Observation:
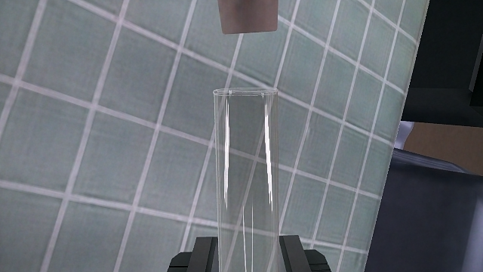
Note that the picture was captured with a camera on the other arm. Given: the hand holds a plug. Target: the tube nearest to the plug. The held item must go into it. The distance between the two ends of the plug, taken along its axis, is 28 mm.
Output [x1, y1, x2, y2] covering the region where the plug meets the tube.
[170, 0, 330, 160]
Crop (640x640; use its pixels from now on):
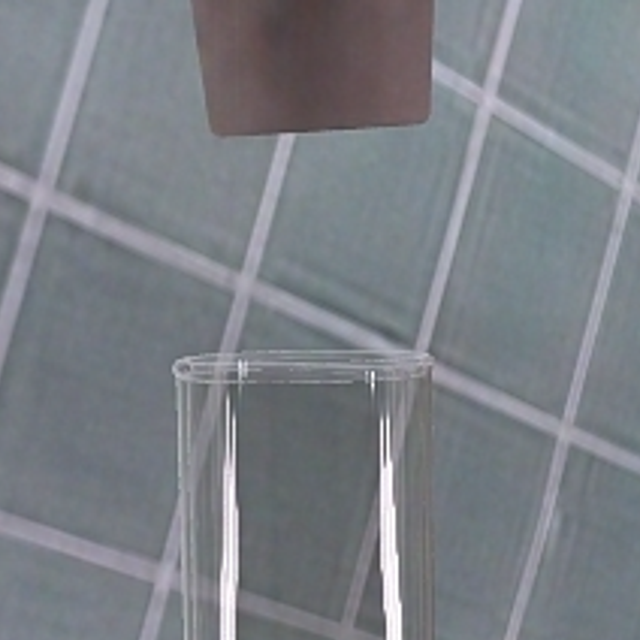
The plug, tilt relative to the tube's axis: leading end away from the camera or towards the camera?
Away
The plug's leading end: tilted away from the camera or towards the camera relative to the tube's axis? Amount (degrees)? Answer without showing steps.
Away, 4 deg
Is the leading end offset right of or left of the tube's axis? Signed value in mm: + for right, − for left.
+1
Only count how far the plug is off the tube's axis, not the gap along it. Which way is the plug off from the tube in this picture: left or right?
right
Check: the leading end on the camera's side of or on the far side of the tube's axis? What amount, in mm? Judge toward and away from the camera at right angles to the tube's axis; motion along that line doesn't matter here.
Hard to tell from this view: probably between 18 mm to the camera's side and 0 mm. I'd look again from closer, or from another side.
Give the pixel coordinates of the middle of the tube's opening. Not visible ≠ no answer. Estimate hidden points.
[303, 357]
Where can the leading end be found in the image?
[320, 131]
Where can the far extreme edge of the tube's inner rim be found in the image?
[304, 352]
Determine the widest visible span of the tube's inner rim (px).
225 px
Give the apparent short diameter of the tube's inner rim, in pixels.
12 px
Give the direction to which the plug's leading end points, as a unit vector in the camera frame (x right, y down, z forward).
[0.06, 0.97, 0.22]
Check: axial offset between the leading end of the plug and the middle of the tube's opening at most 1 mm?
No
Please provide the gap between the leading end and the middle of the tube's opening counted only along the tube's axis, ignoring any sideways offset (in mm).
16 mm
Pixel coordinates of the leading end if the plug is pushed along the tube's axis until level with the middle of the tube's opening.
[324, 361]
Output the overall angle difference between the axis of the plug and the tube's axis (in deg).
5 deg
